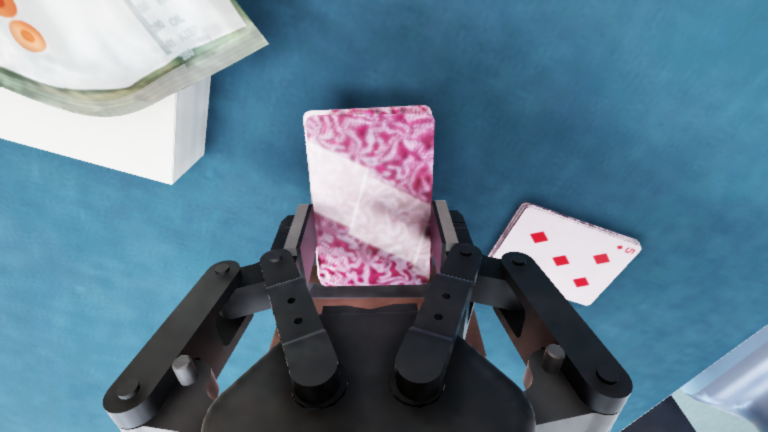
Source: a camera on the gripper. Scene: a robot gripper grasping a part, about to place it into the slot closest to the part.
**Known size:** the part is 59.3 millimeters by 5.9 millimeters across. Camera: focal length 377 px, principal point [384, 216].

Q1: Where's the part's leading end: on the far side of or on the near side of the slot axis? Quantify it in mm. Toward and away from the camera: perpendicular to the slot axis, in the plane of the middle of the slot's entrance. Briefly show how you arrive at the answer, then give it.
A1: Leading end at [375, 282], slot at [370, 290]
Gap along the axis ≈ 1.9 mm
Pushed straight in, it lands at [375, 285]
Its miss has a component of 4.7 px to the far side
Scale that way ≈ 1.31 px/mm
Offset = 4.7 / 1.31 = 3.6 mm
Answer: far side, 3.6 mm
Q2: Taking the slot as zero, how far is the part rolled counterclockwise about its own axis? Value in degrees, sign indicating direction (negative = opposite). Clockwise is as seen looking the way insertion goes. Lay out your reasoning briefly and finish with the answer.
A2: Across its leading end, its midline runs from [323, 284] to [427, 281]
Matched to the slot, that would run from [323, 283] to [427, 282]
So it's rolled about 1° counterclockwise
Answer: 1
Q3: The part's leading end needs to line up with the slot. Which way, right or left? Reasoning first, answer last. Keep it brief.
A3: Leading end at [375, 282], slot at [370, 290]
Gap along the axis ≈ 1.9 mm
Pushed straight in, it lands at [375, 285]
Its miss has a component of 4.7 px right
Scale that way ≈ 1.89 px/mm
Offset = 4.7 / 1.89 = 2.5 mm
Answer: left
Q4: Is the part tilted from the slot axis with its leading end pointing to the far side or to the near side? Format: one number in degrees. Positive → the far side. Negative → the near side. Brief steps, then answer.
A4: Leading end at [375, 282]
50 mm back along its center line: [371, 192]
If it were straight, that would be at [372, 200]
The difference has a component of 9.5 px to the far side
At about 1.03 px/mm, that's 9.5 / 1.03 = 9.2 mm
Its back end leans asin(9.2 / 50) = 11° that way, so its leading end points to the near side
Answer: -11
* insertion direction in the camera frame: [0.01, 0.85, 0.53]
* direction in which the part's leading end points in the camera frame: [0.03, 0.93, 0.36]
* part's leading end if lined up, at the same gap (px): [370, 287]
